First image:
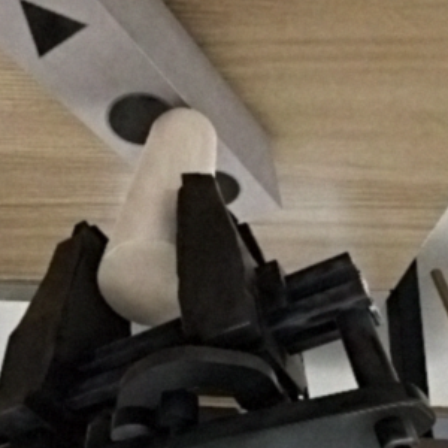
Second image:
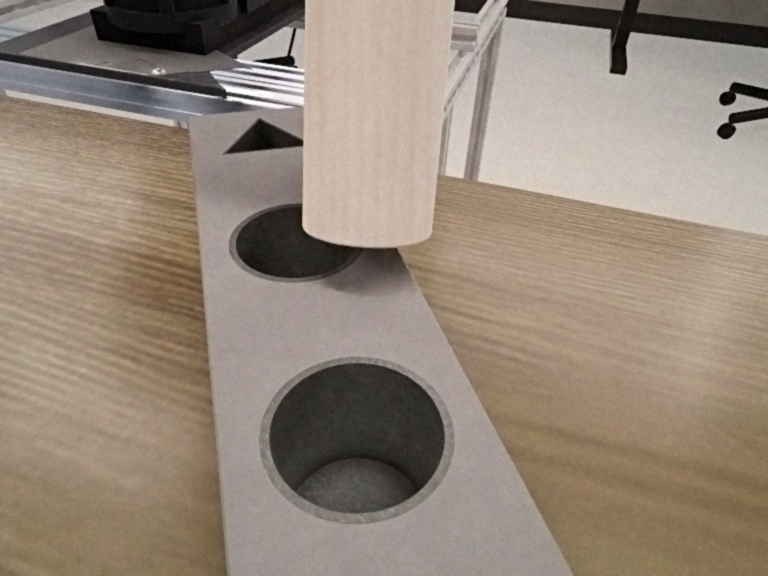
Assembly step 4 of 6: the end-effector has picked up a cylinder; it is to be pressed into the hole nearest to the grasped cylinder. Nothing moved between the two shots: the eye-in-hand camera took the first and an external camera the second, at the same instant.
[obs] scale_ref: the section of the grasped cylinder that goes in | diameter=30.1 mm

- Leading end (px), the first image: (183, 138)
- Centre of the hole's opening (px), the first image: (141, 121)
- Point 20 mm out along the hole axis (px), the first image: (137, 152)
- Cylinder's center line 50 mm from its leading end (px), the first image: (169, 199)
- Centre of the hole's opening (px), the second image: (297, 239)
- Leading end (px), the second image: (367, 230)
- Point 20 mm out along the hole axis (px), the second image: (291, 167)
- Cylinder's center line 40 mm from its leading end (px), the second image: (377, 42)
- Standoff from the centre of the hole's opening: 0.9 cm
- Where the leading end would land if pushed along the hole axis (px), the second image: (366, 260)
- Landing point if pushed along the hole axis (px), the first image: (183, 125)
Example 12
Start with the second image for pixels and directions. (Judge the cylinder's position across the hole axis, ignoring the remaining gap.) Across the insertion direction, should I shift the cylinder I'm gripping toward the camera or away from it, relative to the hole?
I should shift it away from the camera.
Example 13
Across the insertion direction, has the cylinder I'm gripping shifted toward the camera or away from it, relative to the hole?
It has shifted toward the camera.
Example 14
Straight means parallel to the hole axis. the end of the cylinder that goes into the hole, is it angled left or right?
left
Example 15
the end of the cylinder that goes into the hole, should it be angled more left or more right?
right
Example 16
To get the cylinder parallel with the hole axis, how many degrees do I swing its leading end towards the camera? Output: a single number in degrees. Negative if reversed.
-19
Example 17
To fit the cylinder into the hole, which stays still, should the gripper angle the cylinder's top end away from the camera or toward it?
Angle the top end 19 degrees toward the camera.
